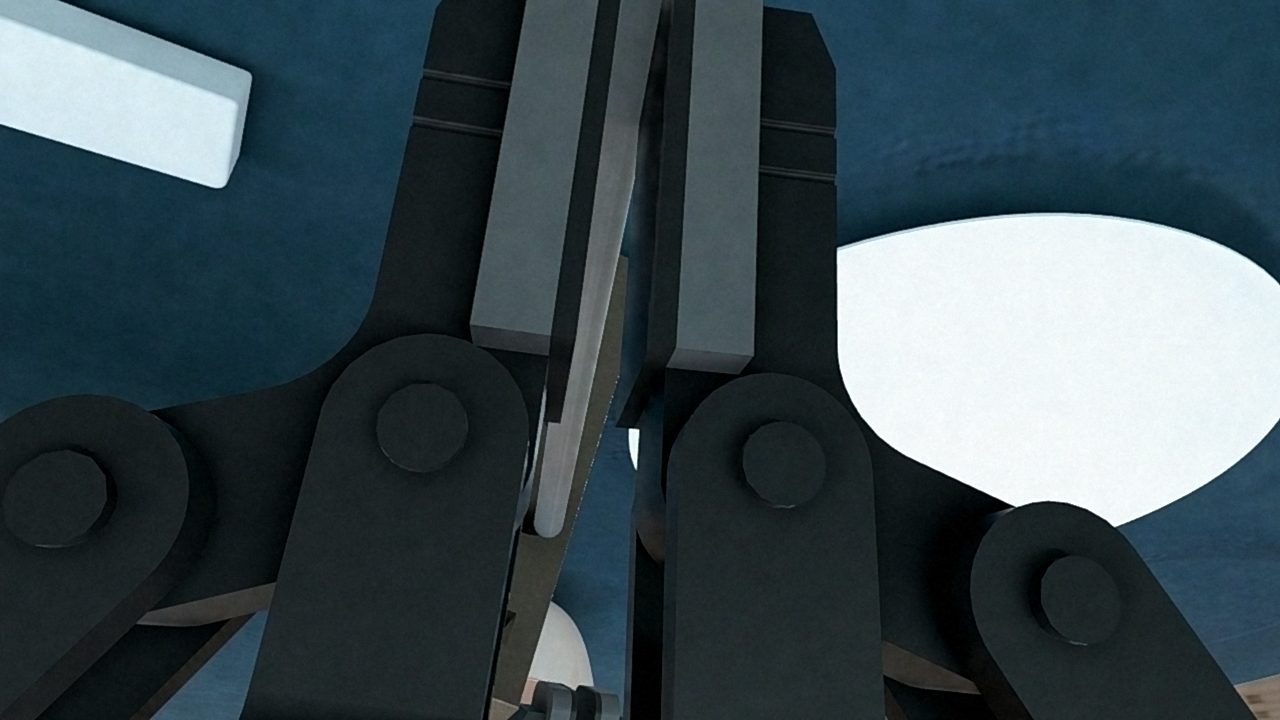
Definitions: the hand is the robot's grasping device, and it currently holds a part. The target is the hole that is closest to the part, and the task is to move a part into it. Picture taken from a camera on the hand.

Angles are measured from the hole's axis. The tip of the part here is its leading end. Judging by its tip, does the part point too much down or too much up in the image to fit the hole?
up
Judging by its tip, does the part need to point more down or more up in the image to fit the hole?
down
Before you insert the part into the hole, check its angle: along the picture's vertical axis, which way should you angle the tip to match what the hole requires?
Down
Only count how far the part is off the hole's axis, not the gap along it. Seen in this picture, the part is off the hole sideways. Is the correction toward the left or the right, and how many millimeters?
Toward the left, 1 mm
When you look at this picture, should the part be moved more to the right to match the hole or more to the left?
left
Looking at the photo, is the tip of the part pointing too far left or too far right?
It's pointing too far right.
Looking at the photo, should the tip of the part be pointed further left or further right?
It should be pointed further left.
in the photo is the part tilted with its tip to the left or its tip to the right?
right
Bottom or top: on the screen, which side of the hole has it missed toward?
bottom
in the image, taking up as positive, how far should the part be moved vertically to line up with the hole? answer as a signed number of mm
+6 mm
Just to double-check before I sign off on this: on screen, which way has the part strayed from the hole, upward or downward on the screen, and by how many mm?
Downward, 6 mm
